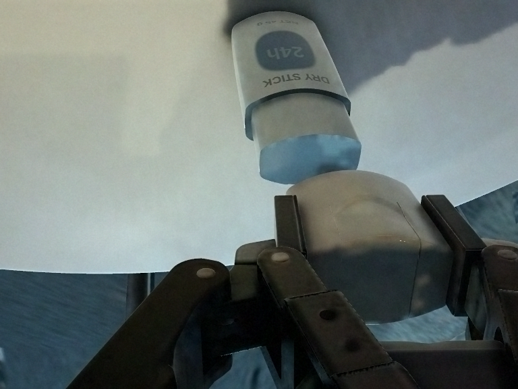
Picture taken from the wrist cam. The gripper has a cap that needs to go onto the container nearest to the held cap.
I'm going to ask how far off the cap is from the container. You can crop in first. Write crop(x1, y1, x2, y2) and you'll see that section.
crop(140, 60, 460, 380)
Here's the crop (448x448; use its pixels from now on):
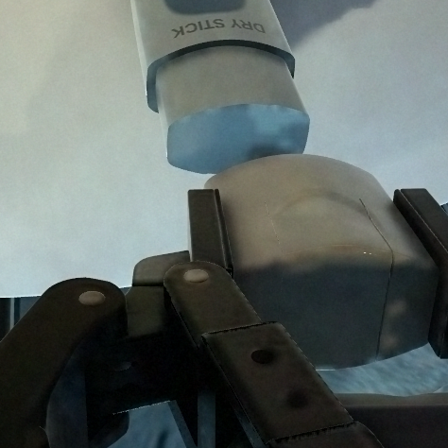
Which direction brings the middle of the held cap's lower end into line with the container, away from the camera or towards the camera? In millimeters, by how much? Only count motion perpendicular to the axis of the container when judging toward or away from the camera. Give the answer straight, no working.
Towards, 5.9 mm
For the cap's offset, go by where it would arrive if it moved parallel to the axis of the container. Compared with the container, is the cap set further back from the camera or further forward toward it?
Further back
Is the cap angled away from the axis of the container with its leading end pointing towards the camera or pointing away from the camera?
Away
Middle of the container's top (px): [238, 141]
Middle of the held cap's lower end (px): [289, 207]
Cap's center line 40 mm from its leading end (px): [324, 298]
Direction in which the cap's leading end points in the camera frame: [-0.03, -0.44, 0.90]
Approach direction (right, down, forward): [-0.12, -0.69, 0.71]
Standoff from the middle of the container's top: 23.7 mm
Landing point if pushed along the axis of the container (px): [268, 147]
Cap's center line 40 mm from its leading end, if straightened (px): [334, 339]
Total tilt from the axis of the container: 19°
